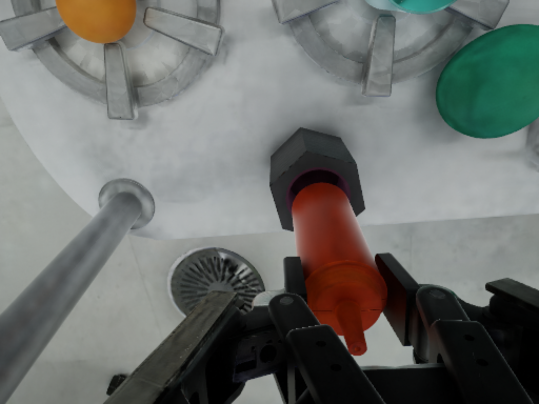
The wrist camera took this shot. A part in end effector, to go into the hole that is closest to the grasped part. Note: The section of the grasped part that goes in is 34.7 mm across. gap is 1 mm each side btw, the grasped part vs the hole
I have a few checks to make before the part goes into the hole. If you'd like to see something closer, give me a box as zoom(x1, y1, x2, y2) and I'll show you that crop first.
zoom(210, 110, 470, 370)
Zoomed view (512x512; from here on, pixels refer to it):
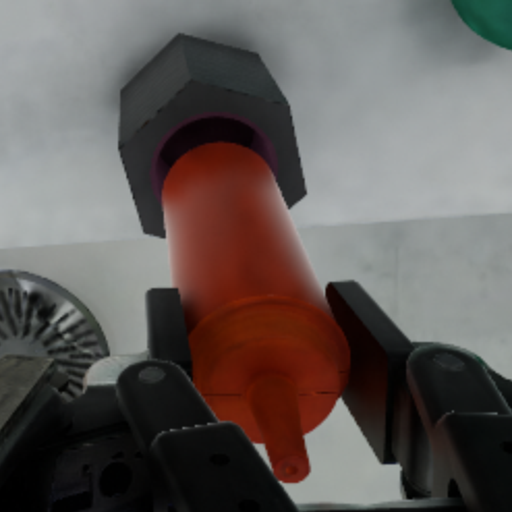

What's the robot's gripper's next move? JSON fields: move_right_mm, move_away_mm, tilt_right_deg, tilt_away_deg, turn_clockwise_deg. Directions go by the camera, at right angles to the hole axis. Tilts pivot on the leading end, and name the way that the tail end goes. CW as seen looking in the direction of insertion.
{"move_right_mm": 0.3, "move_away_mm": -4.1, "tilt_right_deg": 0, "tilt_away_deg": 0, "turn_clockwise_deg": 0}

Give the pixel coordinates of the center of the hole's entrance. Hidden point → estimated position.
[213, 172]

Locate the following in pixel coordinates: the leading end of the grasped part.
[218, 193]

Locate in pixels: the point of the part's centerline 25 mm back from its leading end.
[228, 232]

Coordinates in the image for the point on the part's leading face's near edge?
[205, 142]

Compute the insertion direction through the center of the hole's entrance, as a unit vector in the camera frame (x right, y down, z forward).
[0.02, -0.40, 0.91]

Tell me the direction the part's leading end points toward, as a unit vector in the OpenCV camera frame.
[0.01, -0.41, 0.91]

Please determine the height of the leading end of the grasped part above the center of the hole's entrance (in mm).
7.3 mm

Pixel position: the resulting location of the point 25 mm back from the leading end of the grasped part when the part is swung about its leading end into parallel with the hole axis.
[228, 231]

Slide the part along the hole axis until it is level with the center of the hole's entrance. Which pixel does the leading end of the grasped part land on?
[216, 184]
